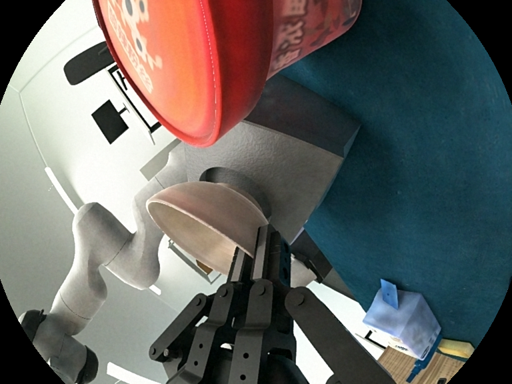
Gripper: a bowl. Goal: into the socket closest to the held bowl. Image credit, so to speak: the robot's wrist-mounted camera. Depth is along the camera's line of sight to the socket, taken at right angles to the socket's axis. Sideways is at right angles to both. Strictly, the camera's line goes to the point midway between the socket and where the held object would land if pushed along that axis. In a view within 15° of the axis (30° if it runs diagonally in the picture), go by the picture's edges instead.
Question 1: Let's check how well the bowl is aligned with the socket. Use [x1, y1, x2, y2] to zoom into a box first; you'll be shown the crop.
[190, 130, 330, 270]
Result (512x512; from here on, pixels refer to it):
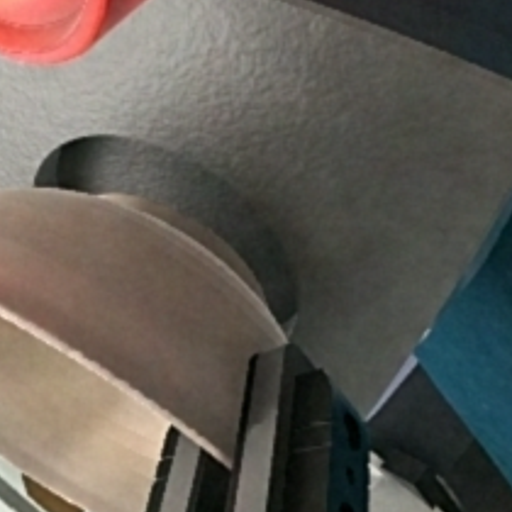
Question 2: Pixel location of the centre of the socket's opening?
(158, 264)
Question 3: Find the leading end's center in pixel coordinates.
(169, 276)
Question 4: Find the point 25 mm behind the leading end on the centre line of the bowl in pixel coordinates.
(119, 353)
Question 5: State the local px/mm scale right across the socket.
3.8
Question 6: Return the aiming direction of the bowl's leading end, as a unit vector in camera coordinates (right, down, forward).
[0.42, -0.69, 0.59]
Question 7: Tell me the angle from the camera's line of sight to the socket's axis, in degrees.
54
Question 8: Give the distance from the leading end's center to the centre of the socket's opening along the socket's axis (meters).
0.0049
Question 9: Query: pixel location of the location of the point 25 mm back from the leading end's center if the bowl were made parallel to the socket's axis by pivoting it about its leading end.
(122, 349)
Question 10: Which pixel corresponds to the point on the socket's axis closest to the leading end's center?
(149, 276)
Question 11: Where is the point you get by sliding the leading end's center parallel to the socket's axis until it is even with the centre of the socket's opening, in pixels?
(177, 263)
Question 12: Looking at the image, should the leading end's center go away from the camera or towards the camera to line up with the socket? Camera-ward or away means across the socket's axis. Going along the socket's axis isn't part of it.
away
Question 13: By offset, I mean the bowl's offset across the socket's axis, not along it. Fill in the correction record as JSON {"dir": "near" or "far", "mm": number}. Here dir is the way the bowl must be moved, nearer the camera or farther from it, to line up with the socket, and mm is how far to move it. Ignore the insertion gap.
{"dir": "far", "mm": 5.1}
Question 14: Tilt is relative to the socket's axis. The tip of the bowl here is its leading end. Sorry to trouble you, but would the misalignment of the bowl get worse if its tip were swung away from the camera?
No
